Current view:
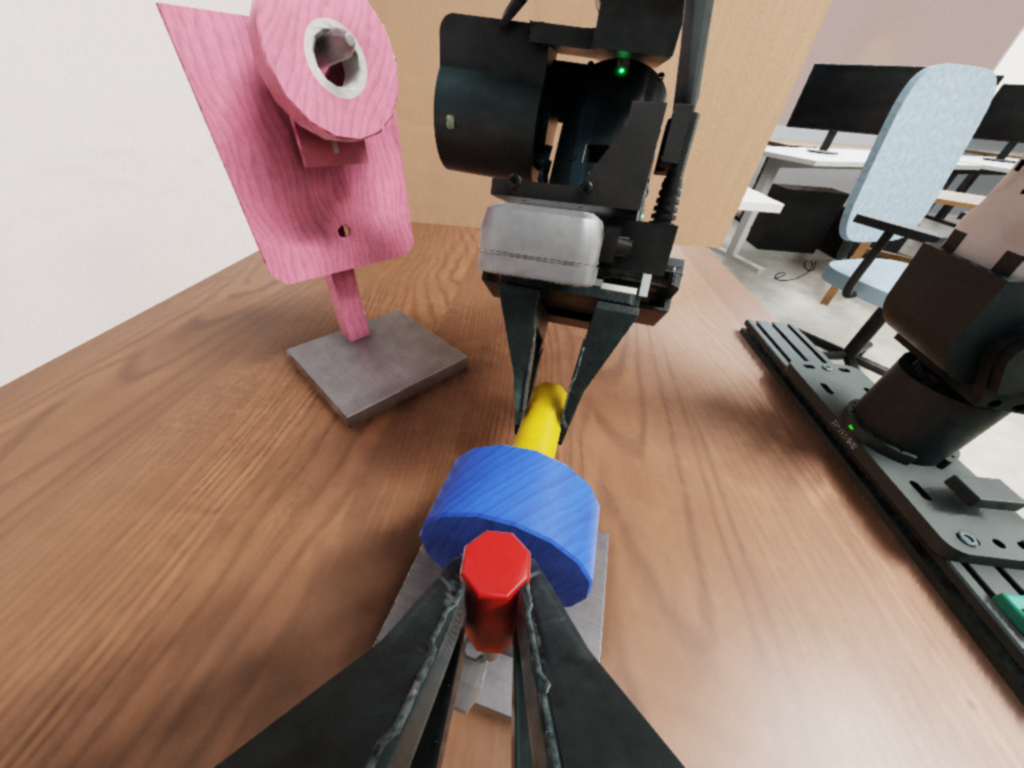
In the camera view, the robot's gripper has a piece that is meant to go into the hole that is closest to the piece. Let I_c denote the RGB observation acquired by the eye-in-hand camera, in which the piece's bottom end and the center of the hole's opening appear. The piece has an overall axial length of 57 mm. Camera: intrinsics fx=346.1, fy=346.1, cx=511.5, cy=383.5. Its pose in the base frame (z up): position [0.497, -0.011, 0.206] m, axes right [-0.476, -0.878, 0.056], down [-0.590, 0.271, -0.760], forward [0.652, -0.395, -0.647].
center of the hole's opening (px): [474, 643]
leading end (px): [490, 657]
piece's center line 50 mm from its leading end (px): [495, 576]
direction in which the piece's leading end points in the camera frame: [-0.06, 0.82, 0.57]
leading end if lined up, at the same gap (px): [474, 640]
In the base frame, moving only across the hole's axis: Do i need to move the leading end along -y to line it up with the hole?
no
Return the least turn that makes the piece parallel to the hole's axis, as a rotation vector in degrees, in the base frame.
[-3, -5, 0]
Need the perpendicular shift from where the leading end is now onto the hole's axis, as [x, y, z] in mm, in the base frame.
[6.3, 2.6, 0.0]
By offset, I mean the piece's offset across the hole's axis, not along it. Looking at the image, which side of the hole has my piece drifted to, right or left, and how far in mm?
Right, 5 mm
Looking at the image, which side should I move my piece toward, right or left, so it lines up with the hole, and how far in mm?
Left, 5 mm
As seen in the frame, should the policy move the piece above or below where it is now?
Above
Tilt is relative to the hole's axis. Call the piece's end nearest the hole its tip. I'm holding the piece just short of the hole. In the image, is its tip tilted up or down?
Down
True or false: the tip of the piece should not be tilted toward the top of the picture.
False
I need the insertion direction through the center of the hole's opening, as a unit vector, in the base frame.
[0.00, 0.00, -1.00]
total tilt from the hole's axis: 6 deg
